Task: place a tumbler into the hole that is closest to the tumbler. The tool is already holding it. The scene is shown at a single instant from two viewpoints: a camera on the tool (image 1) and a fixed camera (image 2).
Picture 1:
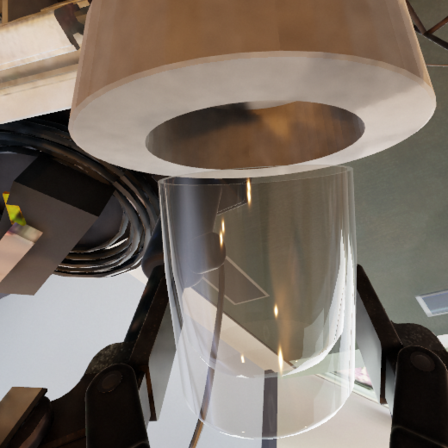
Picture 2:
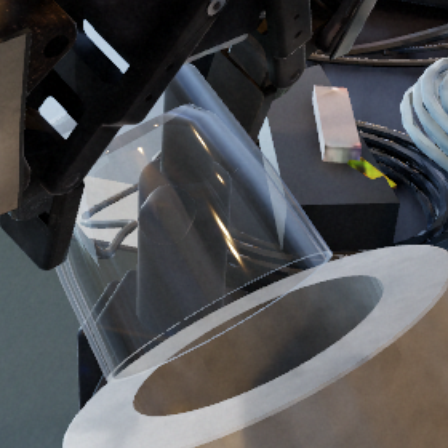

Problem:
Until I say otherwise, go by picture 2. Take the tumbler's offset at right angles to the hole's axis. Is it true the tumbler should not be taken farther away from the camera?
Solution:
Yes

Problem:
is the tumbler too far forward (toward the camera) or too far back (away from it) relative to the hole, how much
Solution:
too far back, 12 mm

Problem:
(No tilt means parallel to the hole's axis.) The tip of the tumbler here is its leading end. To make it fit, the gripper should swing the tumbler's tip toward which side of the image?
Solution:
Left

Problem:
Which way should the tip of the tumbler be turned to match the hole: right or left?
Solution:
Left

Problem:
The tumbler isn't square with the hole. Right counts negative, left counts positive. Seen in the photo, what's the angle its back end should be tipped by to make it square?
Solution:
-3°

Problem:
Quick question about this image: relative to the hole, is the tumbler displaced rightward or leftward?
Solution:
It's displaced leftward.

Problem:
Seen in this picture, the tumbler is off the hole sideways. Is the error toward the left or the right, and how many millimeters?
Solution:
Toward the left, 6 mm

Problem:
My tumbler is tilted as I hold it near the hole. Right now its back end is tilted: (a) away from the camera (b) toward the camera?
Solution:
a

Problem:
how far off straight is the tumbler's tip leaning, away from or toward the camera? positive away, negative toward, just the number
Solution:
-6°
